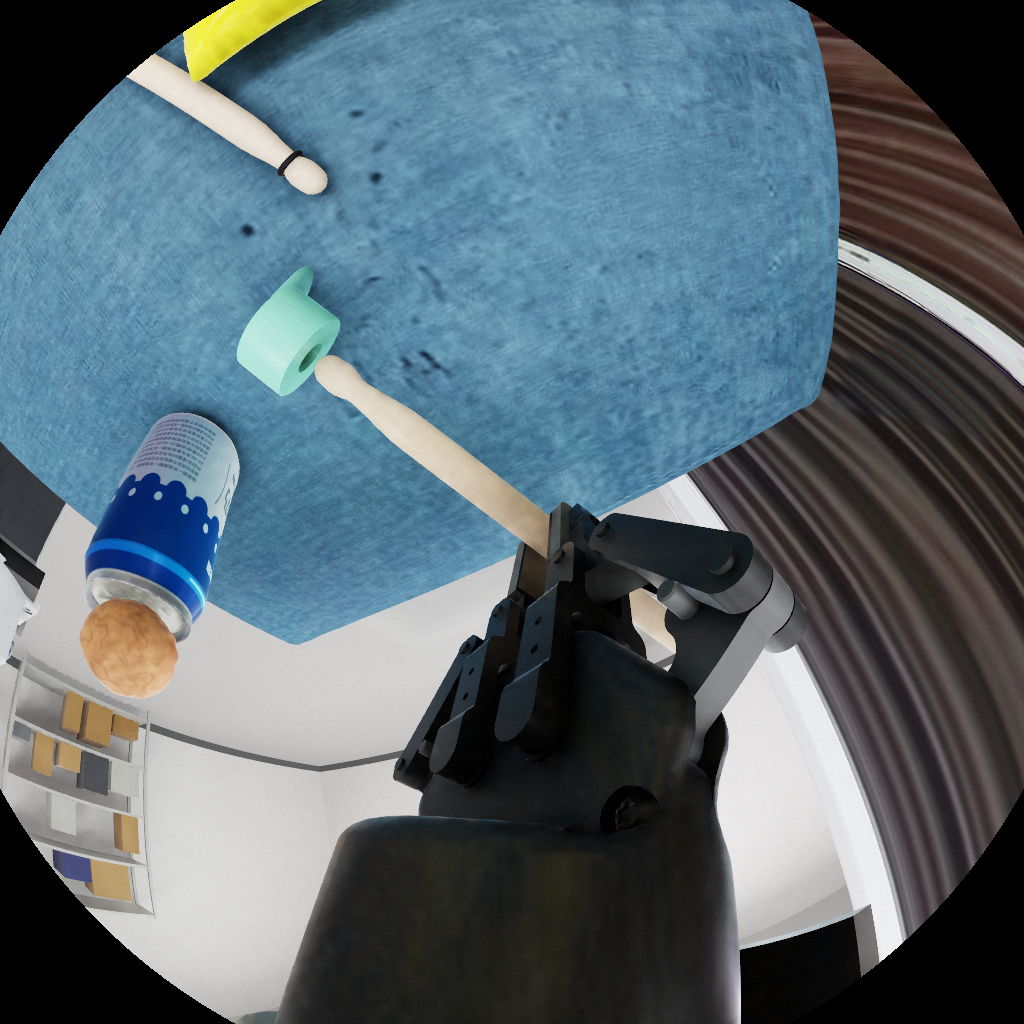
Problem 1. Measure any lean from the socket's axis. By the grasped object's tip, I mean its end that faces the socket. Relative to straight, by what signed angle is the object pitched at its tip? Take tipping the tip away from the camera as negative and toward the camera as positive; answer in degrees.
-8°
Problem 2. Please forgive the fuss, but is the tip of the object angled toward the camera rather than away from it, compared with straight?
No
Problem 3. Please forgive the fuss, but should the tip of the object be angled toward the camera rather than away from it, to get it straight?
Yes
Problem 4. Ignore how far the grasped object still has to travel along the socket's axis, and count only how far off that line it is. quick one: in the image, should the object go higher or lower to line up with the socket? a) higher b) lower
b
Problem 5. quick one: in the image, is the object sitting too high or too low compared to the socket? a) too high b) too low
a
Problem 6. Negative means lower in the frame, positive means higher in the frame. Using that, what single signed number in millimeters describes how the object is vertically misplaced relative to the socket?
+0.7 mm
